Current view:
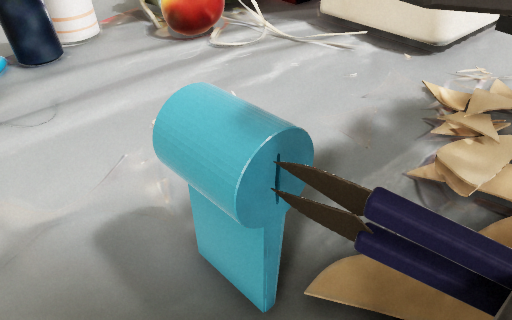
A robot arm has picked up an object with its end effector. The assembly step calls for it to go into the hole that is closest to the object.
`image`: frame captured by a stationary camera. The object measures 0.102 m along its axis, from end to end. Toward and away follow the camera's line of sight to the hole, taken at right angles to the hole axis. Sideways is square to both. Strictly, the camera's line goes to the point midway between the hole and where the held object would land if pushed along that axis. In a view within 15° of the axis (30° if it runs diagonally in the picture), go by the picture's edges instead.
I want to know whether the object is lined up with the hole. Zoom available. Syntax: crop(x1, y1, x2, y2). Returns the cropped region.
crop(202, 10, 512, 320)
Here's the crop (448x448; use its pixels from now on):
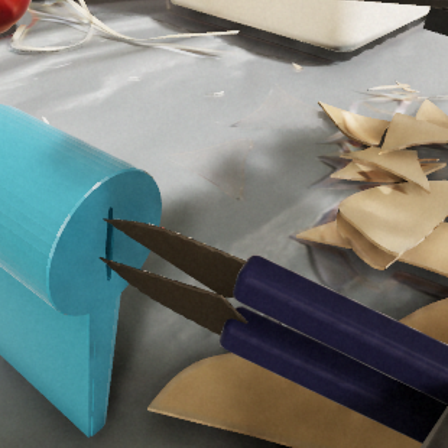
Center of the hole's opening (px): [109, 245]
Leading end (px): [100, 238]
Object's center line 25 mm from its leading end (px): [200, 286]
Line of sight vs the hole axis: 58°
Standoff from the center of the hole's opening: 0.0023 m
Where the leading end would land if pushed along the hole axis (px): [93, 233]
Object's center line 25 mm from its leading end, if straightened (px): [189, 293]
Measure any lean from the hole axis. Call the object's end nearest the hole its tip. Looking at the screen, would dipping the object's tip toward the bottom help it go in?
No
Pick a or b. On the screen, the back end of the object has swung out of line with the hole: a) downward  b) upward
b
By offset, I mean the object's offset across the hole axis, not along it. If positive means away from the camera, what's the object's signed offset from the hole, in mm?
-8.8 mm
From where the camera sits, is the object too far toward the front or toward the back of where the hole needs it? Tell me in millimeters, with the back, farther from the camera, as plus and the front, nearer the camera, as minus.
-8.8 mm
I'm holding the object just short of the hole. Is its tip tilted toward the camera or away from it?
Toward the camera.
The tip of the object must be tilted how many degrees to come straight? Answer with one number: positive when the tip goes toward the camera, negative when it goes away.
-10°
